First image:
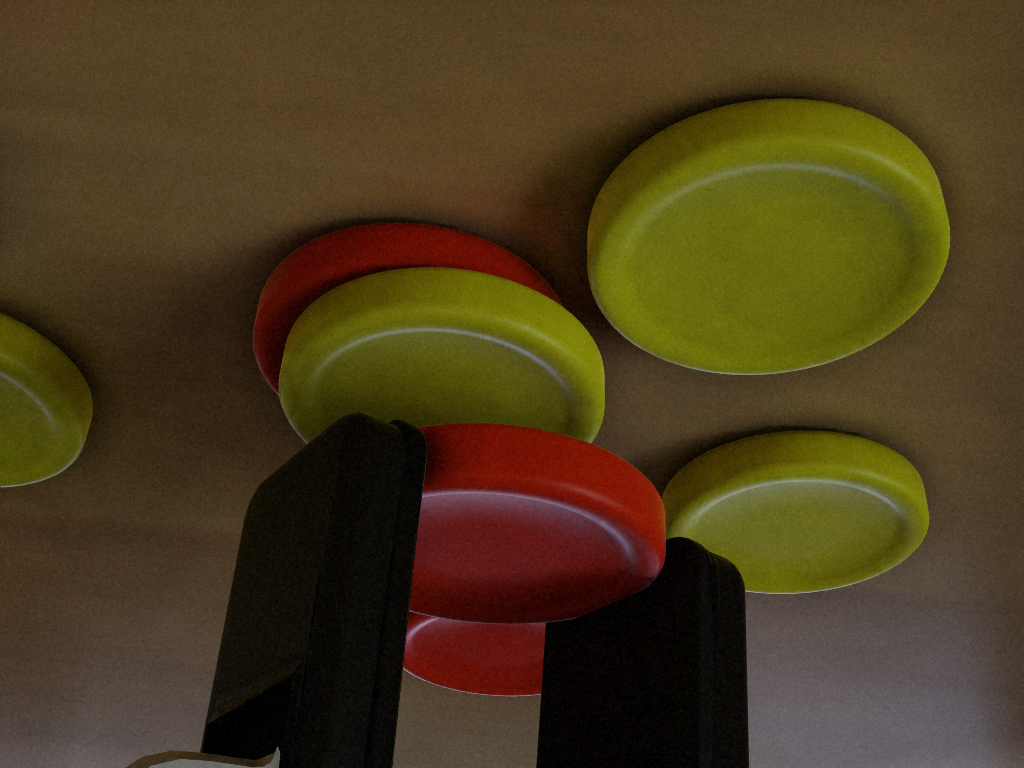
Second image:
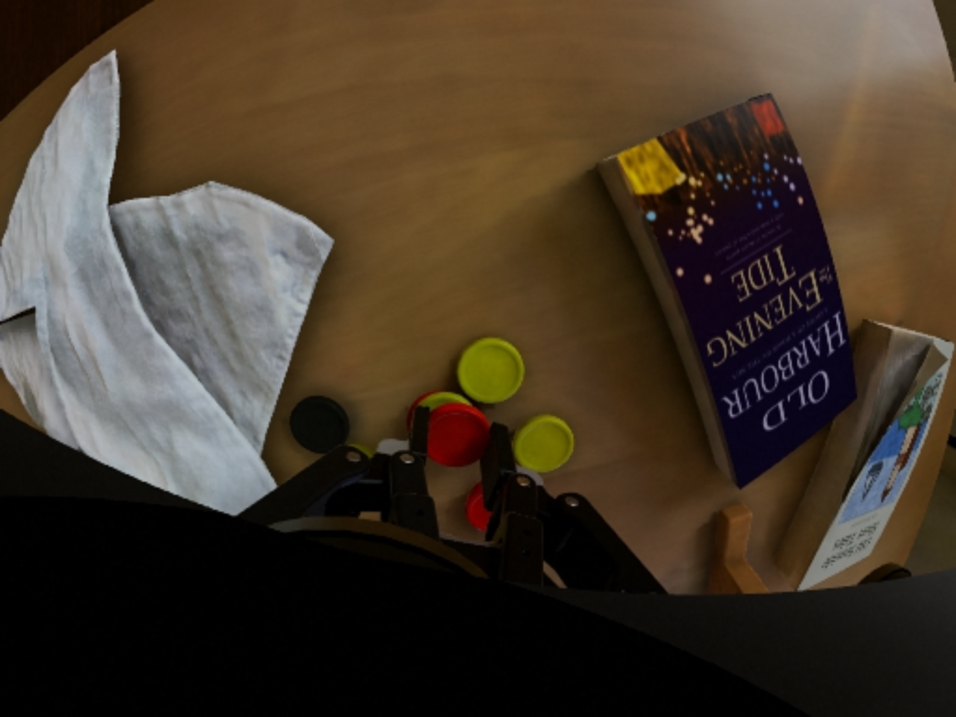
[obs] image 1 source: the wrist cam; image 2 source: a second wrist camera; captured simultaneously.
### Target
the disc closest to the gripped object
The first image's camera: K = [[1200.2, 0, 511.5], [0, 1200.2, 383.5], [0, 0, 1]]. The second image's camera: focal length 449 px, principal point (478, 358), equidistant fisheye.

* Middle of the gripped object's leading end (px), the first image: (491, 505)
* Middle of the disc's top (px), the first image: (441, 415)
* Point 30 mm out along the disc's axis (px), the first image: (413, 713)
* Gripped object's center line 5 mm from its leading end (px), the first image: (488, 555)
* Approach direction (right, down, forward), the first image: [0.04, -0.81, 0.59]
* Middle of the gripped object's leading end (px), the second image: (455, 432)
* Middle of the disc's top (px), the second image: (444, 426)
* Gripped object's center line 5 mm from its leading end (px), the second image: (455, 438)
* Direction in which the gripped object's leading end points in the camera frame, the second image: [-0.06, -0.37, 0.93]
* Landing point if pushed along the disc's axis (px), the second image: (455, 423)
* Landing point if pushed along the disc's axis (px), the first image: (496, 416)
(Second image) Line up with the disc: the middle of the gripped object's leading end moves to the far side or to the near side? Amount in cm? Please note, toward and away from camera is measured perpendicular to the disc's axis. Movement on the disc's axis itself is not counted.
Far side, 0.21 cm
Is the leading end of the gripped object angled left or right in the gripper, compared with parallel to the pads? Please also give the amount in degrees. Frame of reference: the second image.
Hard to tell from this view: somewhere between 17° left and 18° right. I'd look again from closer, or from another side.
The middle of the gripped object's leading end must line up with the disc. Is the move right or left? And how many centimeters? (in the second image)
Left, 0.50 cm
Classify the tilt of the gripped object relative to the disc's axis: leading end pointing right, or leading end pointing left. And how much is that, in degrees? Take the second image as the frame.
Left, 1°
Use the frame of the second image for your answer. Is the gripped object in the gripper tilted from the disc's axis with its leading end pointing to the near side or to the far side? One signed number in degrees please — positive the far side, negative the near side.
-4
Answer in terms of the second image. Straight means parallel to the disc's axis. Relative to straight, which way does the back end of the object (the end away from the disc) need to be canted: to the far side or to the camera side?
Camera side
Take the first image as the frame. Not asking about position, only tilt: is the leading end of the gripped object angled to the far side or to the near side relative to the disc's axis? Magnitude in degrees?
Near side, 4°
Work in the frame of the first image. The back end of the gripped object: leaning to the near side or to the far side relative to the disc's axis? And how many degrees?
Far side, 4°
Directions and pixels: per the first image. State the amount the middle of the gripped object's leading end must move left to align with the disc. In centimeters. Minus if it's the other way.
0.54
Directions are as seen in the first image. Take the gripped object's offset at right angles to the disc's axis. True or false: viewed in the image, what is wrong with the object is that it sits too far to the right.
True
